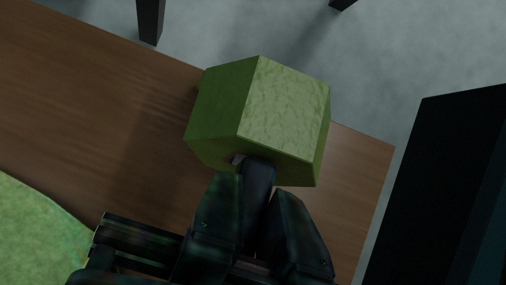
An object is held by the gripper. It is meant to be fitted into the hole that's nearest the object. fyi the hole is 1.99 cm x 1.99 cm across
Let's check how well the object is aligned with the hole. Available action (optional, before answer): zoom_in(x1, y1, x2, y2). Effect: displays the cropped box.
zoom_in(180, 100, 320, 240)
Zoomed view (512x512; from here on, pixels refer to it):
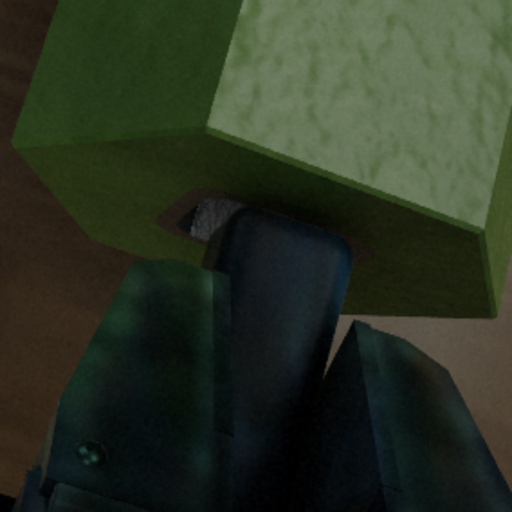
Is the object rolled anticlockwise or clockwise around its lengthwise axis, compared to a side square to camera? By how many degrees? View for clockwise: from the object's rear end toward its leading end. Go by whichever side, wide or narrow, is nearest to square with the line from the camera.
Clockwise, 11 degrees
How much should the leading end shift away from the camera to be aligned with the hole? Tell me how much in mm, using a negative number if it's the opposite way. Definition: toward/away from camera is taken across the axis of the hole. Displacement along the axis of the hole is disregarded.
12.7
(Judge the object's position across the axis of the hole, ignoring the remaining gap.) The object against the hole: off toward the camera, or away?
toward the camera
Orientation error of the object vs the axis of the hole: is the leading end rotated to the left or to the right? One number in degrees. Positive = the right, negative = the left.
1
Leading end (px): (285, 230)
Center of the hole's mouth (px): (262, 237)
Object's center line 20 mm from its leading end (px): (239, 392)
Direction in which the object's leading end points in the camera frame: [0.26, -0.91, 0.33]
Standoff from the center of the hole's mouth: 2.2 mm
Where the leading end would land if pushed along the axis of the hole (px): (289, 212)
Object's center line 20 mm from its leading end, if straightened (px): (241, 392)
